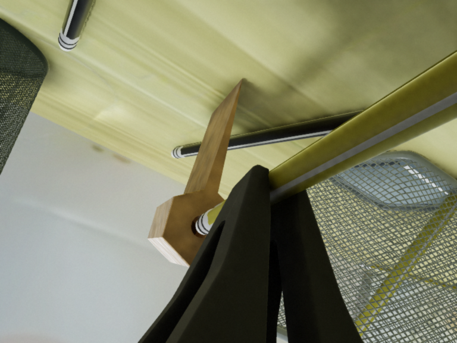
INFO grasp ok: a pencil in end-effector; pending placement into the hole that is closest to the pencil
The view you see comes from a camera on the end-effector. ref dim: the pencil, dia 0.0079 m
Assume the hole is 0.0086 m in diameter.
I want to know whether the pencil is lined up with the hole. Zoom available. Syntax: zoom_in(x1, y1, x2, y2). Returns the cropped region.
zoom_in(150, 180, 250, 280)
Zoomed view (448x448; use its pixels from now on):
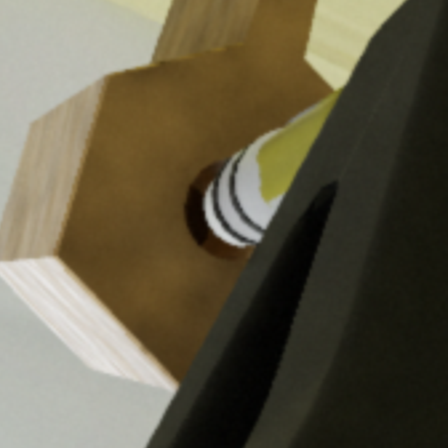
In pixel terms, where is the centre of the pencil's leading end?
[240, 207]
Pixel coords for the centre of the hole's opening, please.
[235, 209]
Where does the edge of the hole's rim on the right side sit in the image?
[285, 209]
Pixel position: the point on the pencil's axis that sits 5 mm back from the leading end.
[257, 197]
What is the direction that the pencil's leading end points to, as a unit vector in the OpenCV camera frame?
[-0.33, 0.27, 0.90]
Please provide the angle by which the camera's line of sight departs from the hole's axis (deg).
13
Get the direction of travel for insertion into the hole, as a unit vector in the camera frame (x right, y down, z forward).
[-0.28, 0.16, 0.95]
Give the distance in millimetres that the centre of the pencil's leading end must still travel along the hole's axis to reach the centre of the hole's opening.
Hard to tell from nearly end-on: probably 0 to 16 mm. A look from the side would settle it.
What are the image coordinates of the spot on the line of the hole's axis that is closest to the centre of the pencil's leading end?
[240, 208]
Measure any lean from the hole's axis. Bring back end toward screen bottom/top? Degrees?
Toward screen bottom, 7°
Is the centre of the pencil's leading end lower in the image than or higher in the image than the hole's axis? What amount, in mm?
0.1 mm higher
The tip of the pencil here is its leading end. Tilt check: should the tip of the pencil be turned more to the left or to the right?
right
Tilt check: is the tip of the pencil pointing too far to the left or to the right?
left
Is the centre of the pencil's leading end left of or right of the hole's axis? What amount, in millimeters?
0.0 mm
